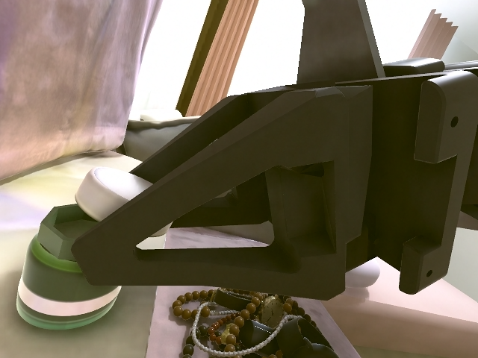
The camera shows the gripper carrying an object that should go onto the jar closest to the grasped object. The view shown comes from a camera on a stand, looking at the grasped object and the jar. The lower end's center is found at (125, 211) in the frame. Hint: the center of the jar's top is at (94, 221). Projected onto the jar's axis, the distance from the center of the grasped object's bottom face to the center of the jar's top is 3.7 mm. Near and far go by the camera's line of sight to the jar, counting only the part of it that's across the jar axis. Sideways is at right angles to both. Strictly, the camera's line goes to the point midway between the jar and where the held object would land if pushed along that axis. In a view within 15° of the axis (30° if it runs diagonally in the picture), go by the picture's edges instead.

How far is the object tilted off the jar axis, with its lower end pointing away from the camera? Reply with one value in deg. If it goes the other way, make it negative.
-2.4

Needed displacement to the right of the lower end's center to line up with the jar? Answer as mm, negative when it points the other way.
-8.4

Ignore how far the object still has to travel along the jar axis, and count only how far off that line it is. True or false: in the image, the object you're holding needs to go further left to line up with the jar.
True

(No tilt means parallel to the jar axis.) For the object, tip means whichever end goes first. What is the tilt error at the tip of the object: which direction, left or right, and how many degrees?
Left, 10.1°

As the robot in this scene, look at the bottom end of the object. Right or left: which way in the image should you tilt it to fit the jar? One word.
right

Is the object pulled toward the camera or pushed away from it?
pushed

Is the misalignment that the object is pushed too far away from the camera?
Yes
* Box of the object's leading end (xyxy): [73, 188, 168, 238]
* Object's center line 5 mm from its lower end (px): (132, 199)
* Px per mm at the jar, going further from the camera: 1.6
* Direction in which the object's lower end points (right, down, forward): [-0.50, 0.86, 0.08]
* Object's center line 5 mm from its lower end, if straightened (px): (129, 198)
